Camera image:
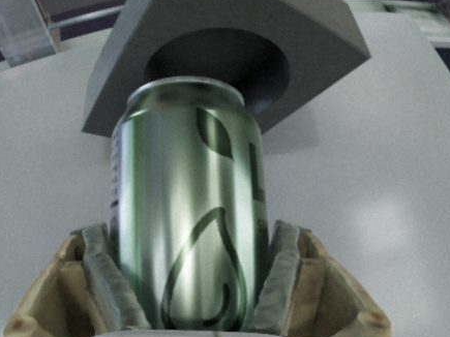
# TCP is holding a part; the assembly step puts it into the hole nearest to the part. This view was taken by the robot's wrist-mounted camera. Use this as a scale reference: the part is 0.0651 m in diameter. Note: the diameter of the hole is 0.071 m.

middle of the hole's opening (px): (217, 82)
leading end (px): (185, 105)
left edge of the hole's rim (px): (144, 87)
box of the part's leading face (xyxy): [126, 75, 243, 128]
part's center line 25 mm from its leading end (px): (186, 157)
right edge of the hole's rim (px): (289, 80)
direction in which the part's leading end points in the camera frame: [-0.02, -0.99, 0.16]
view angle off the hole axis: 50°
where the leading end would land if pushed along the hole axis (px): (184, 81)
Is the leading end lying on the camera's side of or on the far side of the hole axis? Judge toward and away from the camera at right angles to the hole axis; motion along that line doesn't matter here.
camera's side
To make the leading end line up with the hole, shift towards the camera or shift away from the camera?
away
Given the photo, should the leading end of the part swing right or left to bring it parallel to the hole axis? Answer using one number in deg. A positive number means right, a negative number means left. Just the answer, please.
-1
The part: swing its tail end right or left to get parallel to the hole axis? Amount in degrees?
1° right
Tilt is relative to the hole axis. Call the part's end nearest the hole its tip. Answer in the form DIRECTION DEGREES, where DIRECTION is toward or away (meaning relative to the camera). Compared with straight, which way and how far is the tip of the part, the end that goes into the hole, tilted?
toward 9
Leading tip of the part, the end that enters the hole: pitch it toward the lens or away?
Away
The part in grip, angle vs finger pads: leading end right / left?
left
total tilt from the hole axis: 9°
